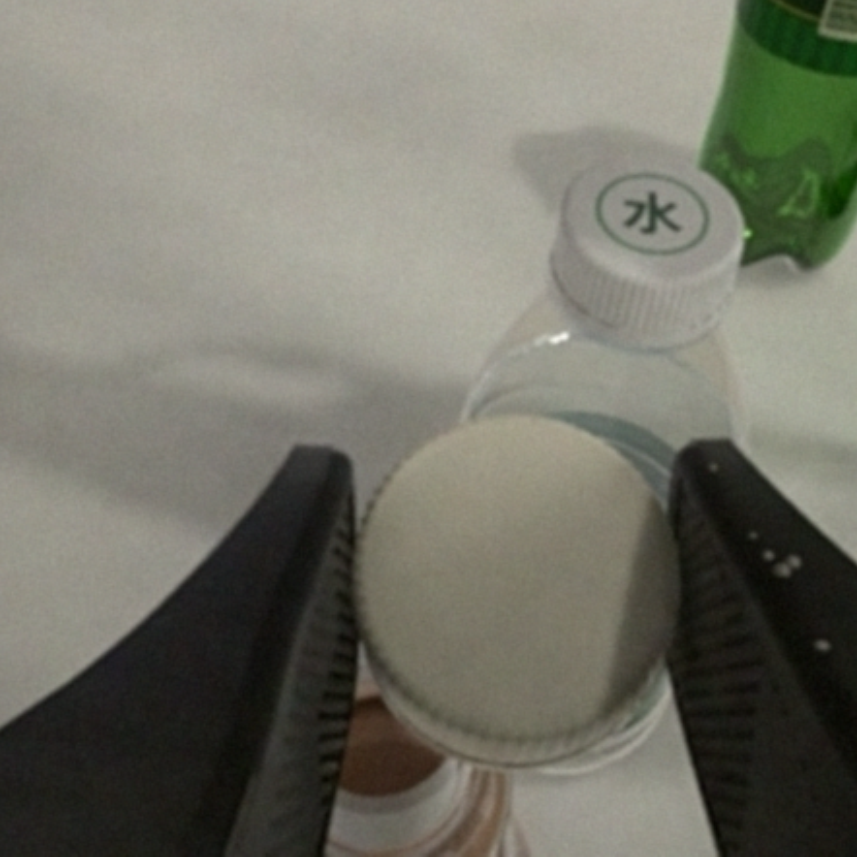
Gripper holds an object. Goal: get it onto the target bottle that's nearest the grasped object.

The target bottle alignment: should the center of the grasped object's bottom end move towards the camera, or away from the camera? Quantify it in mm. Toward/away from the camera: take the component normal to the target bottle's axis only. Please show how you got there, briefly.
Leading end at x=511, y=608, target bottle at x=378, y=710
Gap along the axis ≈ 36.0 mm
Pushed straight on, it lands at x=492, y=740
Its miss has a component of 23.9 px towards the camera
Scale that way ≈ 7.9 px/mm
Offset = 23.9 / 7.9 = 3.0 mm
Final answer: 3.0 mm away
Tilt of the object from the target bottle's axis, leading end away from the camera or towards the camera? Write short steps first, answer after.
If it were straight, the object would be seen about 27° from end-on
It's seen about 15° from end-on
Its upper end leans 27 - 15 = 12° towards the camera, so its leading end points away from the camera
Final answer: Away
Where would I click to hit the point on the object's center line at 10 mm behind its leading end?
x=514, y=580
